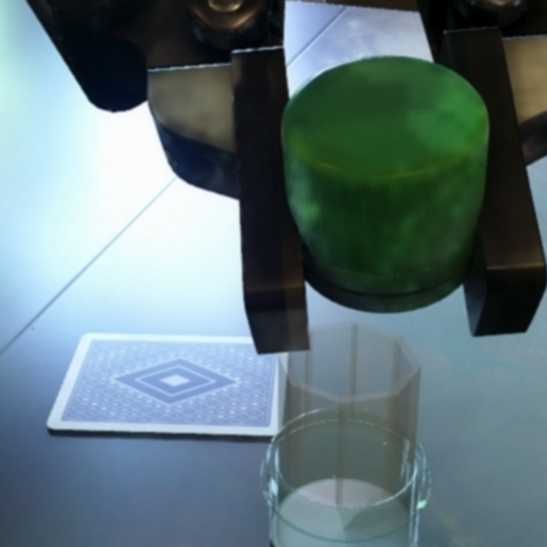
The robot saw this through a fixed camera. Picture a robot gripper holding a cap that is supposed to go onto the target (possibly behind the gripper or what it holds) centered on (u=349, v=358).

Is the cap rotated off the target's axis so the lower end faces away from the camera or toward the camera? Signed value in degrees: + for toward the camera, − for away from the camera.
-17
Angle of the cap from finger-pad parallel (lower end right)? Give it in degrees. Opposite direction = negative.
-1
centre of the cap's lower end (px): (384, 244)
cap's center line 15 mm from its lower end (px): (383, 160)
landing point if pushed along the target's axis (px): (379, 362)
